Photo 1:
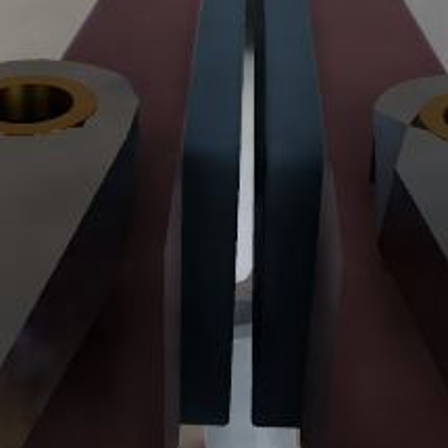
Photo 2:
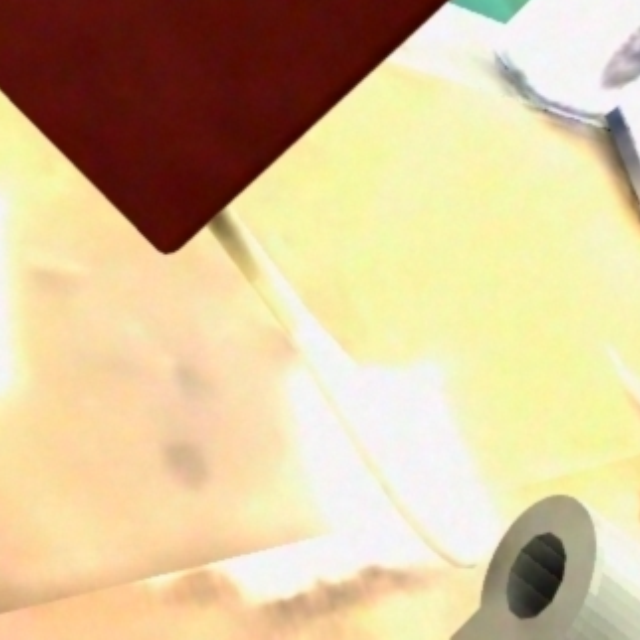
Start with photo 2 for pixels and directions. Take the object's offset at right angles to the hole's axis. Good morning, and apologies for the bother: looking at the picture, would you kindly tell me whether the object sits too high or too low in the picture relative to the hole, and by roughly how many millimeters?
Too low, by 1.9 mm
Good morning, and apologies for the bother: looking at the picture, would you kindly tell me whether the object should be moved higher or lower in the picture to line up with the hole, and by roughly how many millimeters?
Higher, by 1.9 mm
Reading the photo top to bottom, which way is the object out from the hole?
Toward the bottom
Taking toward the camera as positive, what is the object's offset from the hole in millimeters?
-2.1 mm
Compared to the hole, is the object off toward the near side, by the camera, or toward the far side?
Toward the far side, 2.1 mm.
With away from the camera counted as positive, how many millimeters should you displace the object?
-2.1 mm
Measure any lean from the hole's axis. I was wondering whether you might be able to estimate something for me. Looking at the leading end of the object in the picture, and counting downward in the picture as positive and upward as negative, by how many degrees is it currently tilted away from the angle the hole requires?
+15°
